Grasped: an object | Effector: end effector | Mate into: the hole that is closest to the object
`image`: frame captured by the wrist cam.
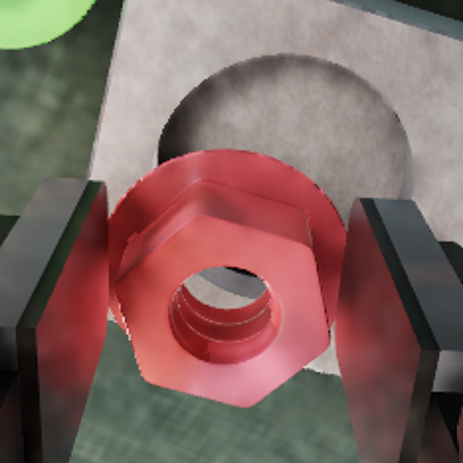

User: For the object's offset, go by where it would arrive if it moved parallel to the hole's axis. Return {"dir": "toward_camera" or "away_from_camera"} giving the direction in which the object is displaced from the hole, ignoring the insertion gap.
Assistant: {"dir": "away_from_camera"}
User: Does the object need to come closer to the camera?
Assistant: Yes.
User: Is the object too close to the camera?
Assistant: No.
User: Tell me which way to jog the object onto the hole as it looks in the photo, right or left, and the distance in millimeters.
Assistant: Right, 8 millimeters
